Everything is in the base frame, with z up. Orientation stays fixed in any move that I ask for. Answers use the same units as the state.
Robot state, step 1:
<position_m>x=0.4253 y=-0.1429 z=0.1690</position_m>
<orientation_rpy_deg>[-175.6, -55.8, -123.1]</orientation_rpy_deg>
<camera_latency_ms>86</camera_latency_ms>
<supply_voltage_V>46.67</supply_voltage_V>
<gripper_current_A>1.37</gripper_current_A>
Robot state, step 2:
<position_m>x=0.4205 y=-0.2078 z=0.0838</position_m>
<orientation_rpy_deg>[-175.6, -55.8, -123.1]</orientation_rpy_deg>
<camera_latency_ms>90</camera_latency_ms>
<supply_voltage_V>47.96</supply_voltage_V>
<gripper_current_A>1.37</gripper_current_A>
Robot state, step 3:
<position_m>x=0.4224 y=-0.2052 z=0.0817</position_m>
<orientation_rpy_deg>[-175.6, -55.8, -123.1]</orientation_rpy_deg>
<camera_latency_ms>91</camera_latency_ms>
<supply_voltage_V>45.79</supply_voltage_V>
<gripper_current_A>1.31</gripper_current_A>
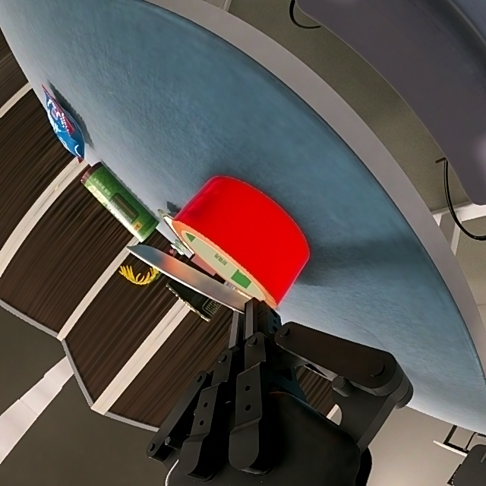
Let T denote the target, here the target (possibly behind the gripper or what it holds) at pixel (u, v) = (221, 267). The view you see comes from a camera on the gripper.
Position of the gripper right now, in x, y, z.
x=0.4224 y=-0.2052 z=0.0817
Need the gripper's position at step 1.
x=0.4253 y=-0.1429 z=0.1690
